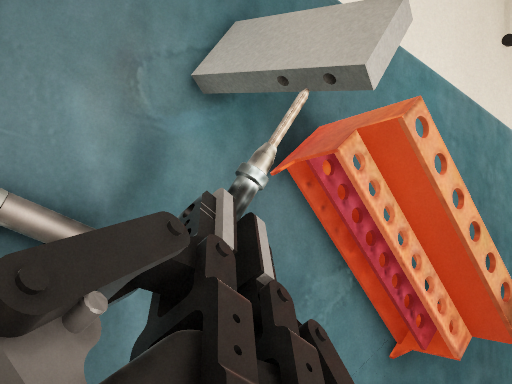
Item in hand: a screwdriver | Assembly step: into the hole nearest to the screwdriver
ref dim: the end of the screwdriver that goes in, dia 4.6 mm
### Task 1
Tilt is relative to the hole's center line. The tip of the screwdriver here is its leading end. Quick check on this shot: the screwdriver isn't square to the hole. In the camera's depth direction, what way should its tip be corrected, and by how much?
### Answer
Away from the camera, 7°
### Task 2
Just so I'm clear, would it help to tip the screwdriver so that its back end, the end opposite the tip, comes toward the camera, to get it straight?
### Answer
Yes
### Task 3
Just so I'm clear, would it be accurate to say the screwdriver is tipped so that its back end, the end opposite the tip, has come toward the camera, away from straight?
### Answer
No
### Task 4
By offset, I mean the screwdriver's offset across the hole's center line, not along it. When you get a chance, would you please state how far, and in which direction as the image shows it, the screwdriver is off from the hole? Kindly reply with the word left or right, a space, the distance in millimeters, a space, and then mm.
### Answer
left 6.1 mm
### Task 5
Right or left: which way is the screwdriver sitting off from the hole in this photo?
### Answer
left
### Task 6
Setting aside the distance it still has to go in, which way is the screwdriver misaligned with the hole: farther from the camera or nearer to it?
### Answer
Farther
